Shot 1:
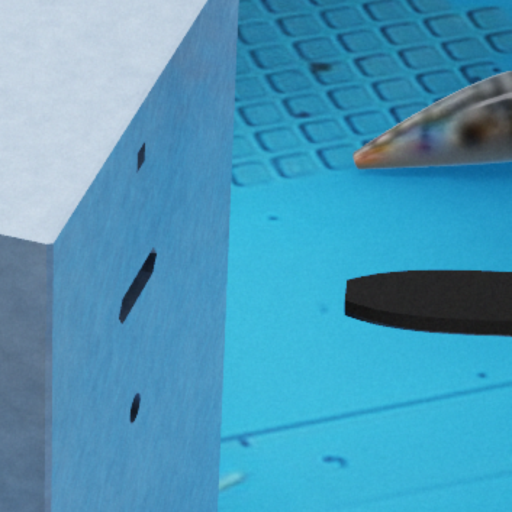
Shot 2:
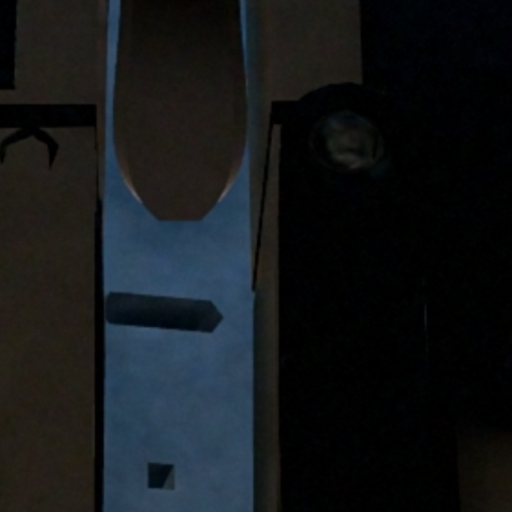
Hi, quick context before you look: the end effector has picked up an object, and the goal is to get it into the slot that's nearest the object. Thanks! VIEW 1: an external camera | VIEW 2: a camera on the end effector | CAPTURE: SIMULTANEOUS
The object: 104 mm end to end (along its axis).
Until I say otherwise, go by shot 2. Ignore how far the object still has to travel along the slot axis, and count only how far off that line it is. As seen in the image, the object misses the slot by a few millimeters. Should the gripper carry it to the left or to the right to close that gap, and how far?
To the right, 2.2 mm

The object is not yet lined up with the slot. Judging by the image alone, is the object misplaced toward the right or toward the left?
Toward the left

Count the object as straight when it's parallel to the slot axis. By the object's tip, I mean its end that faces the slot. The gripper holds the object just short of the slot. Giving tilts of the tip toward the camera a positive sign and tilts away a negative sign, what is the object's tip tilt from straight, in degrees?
-7°

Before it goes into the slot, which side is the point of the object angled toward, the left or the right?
It's angled toward the right.

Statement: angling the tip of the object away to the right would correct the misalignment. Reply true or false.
false

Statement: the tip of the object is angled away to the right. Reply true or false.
true

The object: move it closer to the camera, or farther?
Farther

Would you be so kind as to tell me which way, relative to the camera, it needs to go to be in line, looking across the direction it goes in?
Away from the camera
